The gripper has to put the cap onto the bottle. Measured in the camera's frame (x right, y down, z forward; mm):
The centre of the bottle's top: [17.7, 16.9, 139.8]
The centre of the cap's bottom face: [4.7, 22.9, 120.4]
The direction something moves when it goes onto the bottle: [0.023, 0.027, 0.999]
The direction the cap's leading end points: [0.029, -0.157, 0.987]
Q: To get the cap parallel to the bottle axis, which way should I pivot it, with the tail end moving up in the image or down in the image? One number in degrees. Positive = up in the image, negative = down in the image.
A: 11
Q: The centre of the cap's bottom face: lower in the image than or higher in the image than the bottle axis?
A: Lower
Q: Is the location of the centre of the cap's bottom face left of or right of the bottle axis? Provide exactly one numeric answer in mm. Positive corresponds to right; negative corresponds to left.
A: -12.5
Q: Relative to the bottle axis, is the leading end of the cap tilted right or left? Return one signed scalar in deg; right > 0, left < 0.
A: 0
